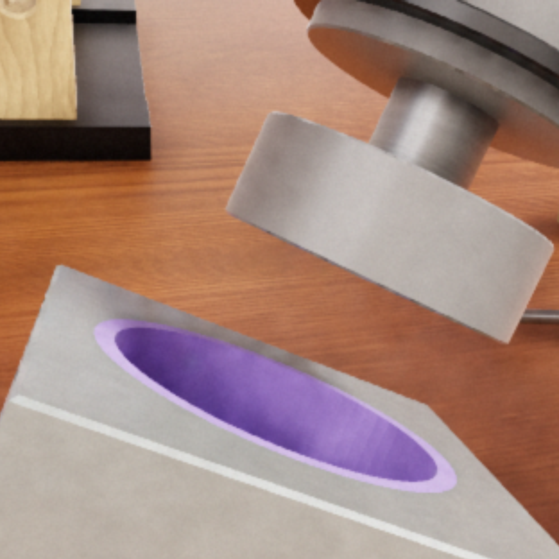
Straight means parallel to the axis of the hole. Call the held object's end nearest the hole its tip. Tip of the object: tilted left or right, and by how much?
Left by 2°

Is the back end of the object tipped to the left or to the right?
right

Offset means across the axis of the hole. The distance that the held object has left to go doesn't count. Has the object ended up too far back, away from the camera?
No

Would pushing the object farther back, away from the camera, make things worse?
No

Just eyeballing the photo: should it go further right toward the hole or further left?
It should go further left.

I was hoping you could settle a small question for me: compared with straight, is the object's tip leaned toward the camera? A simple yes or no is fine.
Yes

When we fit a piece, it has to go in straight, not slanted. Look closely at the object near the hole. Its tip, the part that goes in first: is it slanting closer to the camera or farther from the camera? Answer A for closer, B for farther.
A
